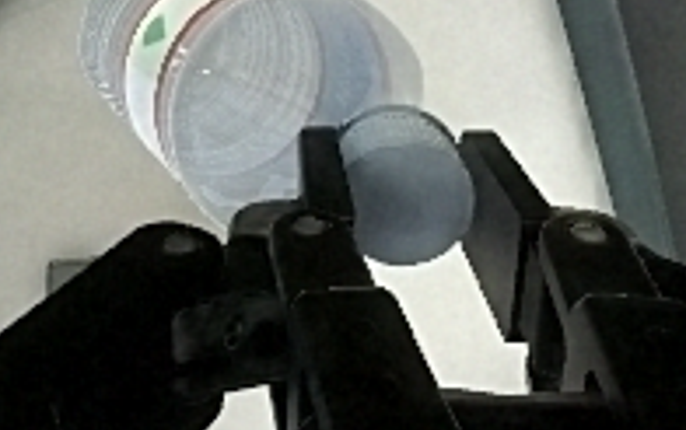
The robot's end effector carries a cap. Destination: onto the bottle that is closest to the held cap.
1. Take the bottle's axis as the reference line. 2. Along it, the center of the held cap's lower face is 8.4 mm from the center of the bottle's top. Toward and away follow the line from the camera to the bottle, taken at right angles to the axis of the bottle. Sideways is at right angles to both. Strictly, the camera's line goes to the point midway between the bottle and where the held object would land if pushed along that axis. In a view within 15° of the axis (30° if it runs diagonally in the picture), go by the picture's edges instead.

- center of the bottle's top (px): x=369, y=156
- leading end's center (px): x=390, y=167
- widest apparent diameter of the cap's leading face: 140 px
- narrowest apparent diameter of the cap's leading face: 127 px
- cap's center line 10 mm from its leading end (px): x=399, y=190
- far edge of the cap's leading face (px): x=445, y=204
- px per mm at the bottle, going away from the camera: 4.1
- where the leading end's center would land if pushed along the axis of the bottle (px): x=370, y=156
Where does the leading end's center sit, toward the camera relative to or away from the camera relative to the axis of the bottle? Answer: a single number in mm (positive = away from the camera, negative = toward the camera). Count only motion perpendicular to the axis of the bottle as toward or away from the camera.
0.2
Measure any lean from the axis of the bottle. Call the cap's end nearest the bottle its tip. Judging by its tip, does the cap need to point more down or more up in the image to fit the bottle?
down
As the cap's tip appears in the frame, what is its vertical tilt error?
Tip tilted up
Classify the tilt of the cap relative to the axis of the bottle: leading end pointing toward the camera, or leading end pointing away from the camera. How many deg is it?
15° away
